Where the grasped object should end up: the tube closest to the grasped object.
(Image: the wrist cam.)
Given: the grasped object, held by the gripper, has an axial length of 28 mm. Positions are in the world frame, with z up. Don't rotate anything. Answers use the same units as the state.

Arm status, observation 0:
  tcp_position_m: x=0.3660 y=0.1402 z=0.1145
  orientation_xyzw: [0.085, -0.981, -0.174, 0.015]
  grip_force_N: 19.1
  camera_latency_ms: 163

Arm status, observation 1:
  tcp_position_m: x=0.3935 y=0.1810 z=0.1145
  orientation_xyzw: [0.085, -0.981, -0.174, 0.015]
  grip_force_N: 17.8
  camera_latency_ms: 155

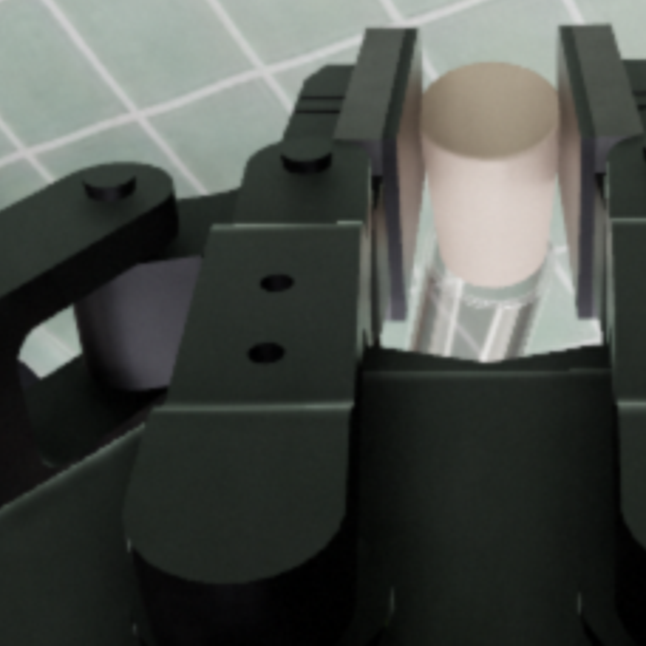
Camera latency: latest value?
155 ms
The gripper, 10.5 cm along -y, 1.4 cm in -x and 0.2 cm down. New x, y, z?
x=0.3795 y=0.0760 z=0.1125
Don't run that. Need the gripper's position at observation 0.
x=0.3660 y=0.1402 z=0.1145
